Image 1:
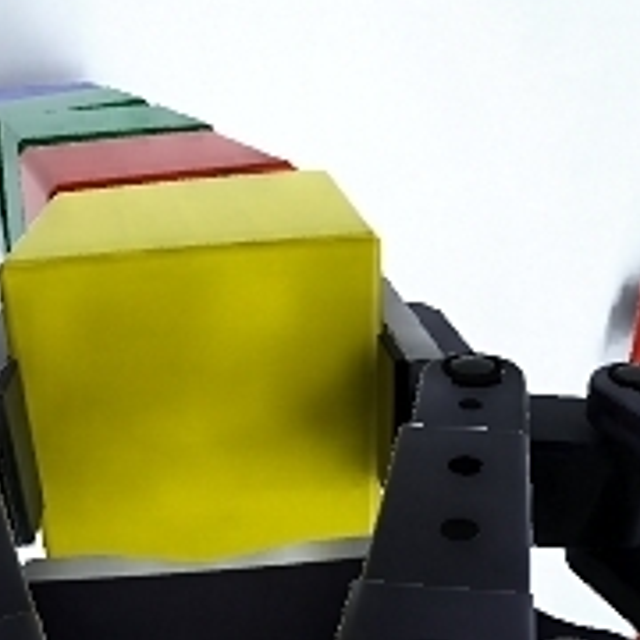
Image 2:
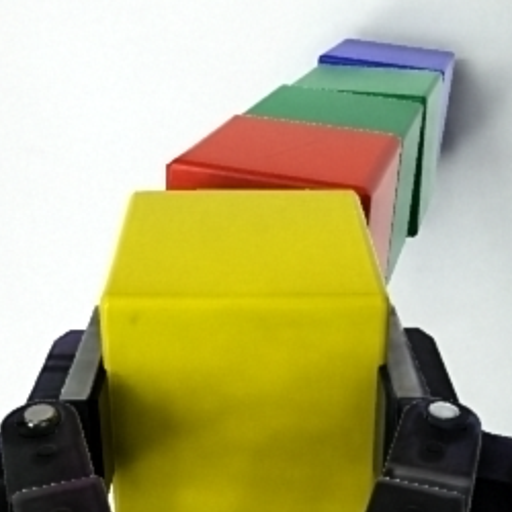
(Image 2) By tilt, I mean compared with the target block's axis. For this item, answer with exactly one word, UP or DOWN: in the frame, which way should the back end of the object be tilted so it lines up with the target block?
UP
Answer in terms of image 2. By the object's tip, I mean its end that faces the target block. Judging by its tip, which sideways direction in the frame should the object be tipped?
Right
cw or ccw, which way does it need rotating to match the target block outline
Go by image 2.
cw
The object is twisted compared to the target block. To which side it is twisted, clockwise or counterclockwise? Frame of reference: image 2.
Counterclockwise
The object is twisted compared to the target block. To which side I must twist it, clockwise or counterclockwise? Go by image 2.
Clockwise
